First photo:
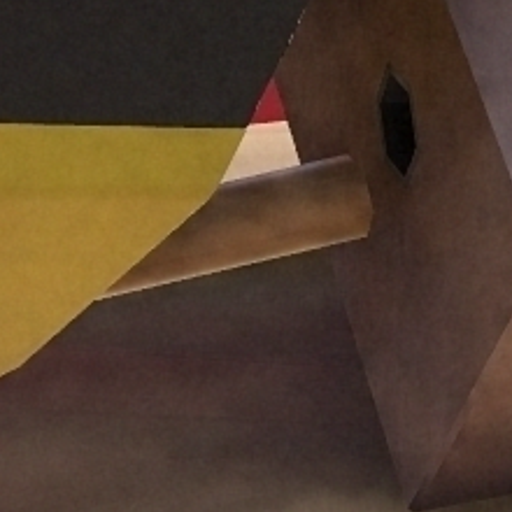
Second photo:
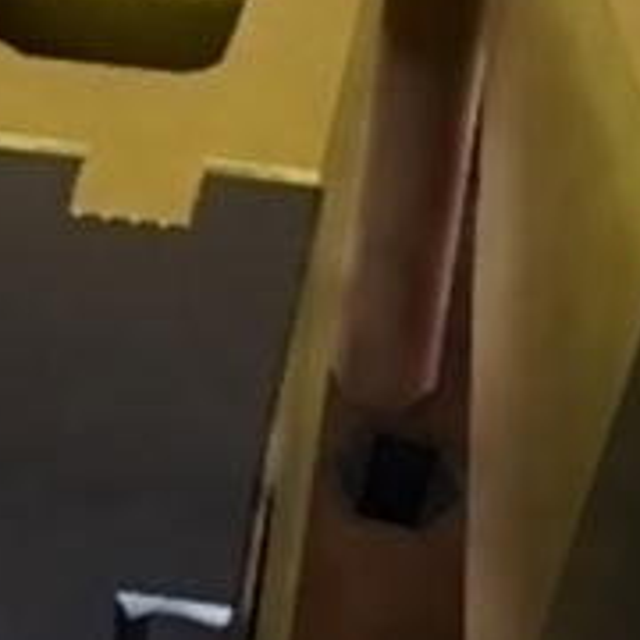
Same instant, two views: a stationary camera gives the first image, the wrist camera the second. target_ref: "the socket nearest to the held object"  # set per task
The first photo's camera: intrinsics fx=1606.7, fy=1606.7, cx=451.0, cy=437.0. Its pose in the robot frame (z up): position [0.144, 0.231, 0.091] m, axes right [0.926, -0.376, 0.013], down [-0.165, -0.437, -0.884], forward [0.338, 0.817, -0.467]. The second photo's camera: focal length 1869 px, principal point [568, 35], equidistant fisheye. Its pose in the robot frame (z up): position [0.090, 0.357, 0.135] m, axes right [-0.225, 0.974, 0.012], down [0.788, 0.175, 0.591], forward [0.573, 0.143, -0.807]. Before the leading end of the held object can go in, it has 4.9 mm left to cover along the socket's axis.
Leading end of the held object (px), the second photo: [381, 376]
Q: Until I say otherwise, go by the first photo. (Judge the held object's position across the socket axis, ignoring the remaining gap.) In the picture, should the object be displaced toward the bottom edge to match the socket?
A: No
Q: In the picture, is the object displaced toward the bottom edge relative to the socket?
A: Yes
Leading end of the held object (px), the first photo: [357, 195]
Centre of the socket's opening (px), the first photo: [397, 125]
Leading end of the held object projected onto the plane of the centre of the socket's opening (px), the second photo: [371, 419]
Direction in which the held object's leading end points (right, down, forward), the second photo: [-0.16, 0.84, 0.51]
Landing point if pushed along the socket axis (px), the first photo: [406, 189]
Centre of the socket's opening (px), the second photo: [398, 480]
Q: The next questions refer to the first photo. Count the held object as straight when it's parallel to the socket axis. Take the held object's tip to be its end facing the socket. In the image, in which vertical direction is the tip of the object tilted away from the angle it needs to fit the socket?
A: Up
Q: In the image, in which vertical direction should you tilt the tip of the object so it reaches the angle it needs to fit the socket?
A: Down
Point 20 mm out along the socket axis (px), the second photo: [448, 289]
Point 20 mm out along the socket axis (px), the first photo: [188, 147]
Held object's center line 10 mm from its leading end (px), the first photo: [256, 218]
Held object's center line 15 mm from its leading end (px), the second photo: [404, 214]
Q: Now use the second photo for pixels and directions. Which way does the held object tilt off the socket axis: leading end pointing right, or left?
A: Right
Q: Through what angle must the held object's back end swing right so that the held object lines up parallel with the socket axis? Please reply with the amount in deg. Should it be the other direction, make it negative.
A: 4
